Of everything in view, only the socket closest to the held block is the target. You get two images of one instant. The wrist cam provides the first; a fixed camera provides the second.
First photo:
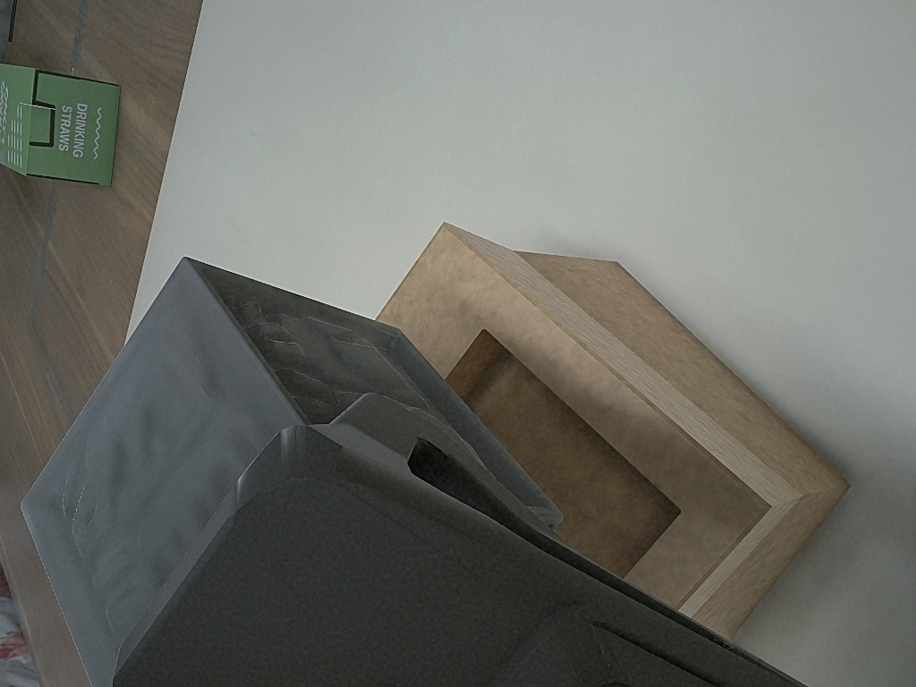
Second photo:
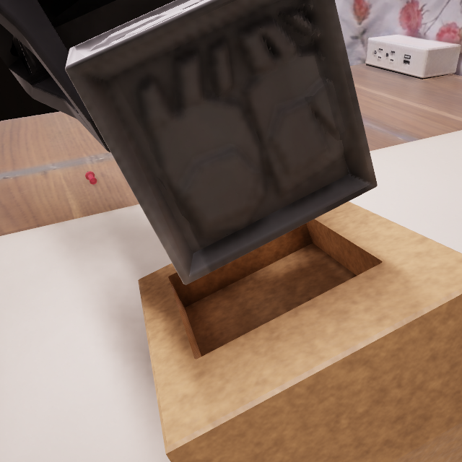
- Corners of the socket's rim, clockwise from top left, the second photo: (168, 276), (301, 210), (383, 261), (195, 360)
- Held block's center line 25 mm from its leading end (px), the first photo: (300, 511)
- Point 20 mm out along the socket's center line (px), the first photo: (446, 522)
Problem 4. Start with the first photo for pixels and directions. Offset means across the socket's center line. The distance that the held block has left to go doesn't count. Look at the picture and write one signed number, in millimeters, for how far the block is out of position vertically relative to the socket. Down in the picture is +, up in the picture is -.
-3 mm
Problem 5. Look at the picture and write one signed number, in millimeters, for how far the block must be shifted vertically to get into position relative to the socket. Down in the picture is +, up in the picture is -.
+3 mm
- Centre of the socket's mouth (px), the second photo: (258, 270)
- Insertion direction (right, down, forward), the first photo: [0.50, 0.09, 0.86]
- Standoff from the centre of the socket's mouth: 27 mm
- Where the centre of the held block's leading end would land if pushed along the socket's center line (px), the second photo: (278, 271)
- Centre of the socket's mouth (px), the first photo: (494, 514)
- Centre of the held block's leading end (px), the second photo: (248, 197)
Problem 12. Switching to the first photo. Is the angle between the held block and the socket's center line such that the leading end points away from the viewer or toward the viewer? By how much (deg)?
4° toward
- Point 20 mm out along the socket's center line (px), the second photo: (235, 217)
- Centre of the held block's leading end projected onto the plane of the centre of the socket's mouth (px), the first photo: (460, 507)
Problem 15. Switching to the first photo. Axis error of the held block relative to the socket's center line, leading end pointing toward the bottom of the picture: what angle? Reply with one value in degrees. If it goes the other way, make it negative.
+7
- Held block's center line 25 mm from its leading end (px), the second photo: (216, 119)
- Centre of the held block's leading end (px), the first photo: (392, 517)
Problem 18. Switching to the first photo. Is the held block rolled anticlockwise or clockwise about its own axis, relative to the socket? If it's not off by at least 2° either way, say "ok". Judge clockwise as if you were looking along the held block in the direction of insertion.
ok
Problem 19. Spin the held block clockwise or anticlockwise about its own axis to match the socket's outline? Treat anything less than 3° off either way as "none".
none
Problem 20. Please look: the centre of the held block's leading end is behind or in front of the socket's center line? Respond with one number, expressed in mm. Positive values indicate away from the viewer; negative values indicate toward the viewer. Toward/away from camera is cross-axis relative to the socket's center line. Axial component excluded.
+8
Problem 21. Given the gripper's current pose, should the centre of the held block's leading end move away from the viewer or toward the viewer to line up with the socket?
Toward
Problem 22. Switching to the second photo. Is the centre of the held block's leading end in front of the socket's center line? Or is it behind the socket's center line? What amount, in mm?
6 mm in front
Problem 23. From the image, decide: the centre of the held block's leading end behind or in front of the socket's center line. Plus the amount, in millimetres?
6 mm in front
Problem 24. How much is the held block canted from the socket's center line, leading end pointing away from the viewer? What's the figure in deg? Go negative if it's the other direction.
+8
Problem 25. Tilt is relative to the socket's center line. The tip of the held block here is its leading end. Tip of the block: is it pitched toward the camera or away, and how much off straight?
Away, 8°
